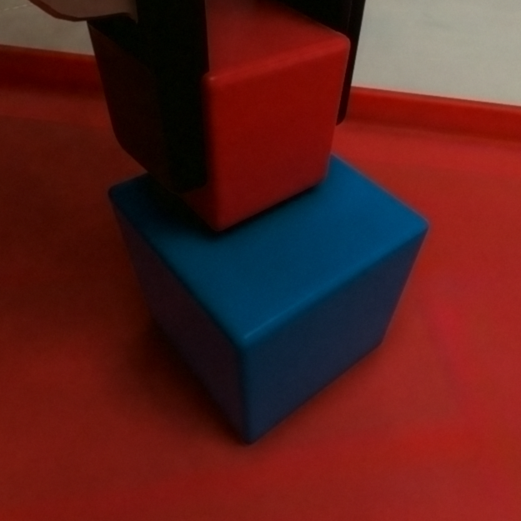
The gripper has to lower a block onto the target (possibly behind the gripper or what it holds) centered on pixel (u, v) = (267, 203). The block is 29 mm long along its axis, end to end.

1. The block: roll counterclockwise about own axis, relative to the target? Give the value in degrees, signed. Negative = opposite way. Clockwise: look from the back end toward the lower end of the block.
+1.4

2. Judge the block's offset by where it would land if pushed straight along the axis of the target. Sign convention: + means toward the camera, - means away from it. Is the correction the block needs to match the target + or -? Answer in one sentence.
The correction is +.
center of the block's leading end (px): (233, 170)
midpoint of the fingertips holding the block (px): (236, 135)
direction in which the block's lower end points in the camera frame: [-0.09, 0.63, 0.77]
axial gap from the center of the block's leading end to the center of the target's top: 2.6 mm
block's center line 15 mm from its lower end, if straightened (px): (229, 103)
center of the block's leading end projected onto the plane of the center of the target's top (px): (234, 180)
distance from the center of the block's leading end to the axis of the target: 10.4 mm
